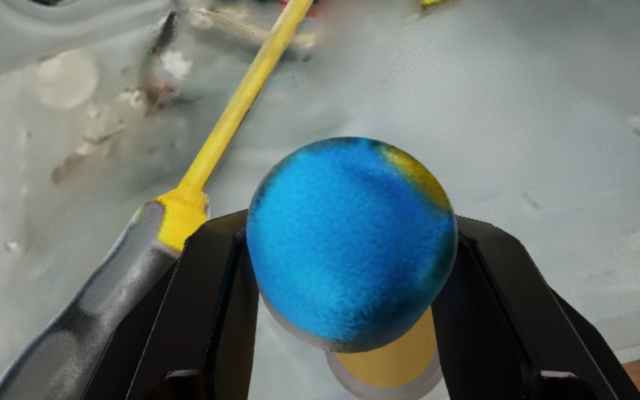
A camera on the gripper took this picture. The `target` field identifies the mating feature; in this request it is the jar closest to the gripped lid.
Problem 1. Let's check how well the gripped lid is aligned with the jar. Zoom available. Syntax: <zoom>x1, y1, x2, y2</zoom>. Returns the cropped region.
<zoom>240, 100, 540, 400</zoom>
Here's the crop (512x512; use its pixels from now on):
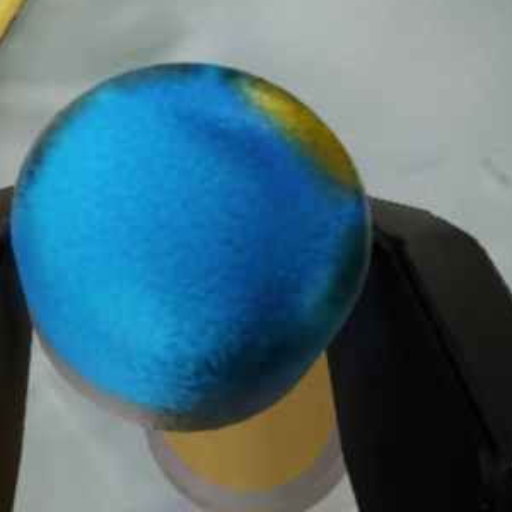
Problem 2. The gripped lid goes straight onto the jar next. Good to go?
No. Tilt the gripped lid's tail end 10.7 degrees left and 8.4 degrees down in the image, pivoting on its leading end. Move the gripped lid 5.7 mm right and 10.5 mm down in the image. Then slide it straight on.
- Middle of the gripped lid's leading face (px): (179, 278)
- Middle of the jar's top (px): (244, 393)
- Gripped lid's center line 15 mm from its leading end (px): (190, 219)
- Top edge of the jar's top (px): (240, 287)
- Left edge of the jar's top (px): (138, 395)
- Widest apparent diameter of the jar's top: 221 px
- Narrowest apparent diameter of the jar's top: 211 px
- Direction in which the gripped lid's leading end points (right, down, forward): [-0.02, 0.48, 0.88]
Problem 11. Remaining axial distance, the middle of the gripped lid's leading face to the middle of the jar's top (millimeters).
Hard to tell when looking along the axis: roughly 11 to 23 mm. A side view would settle it.
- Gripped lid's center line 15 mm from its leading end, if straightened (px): (160, 242)
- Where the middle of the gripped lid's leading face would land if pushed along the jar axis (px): (197, 312)
